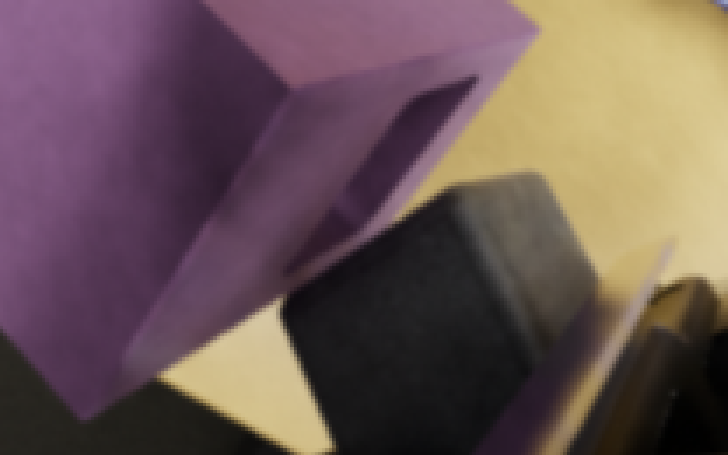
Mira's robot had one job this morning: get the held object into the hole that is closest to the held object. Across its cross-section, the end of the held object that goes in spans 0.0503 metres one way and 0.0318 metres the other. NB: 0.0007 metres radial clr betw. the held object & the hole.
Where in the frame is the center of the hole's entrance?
[383, 173]

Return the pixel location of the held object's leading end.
[406, 229]

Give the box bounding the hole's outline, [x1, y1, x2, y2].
[276, 72, 484, 281]

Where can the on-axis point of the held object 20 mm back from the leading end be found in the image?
[453, 327]

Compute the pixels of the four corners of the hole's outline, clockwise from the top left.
[410, 97], [484, 72], [364, 229], [276, 281]

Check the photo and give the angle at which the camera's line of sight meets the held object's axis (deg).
82

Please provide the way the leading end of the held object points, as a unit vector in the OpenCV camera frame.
[-0.46, -0.86, 0.21]

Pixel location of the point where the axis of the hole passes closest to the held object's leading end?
[430, 219]

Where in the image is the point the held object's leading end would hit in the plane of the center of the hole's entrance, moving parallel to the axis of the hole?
[355, 179]

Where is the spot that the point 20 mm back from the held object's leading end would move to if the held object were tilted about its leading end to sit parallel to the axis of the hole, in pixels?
[482, 304]

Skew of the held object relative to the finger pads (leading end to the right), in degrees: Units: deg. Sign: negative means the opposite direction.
3

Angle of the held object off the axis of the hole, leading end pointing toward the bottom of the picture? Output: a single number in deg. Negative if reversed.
-19

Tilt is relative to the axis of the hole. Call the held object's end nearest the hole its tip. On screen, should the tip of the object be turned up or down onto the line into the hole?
down

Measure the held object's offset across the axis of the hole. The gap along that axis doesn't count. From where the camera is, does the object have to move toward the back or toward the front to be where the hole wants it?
back

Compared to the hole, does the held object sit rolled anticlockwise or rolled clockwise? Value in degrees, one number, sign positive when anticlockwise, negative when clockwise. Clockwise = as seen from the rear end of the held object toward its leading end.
0
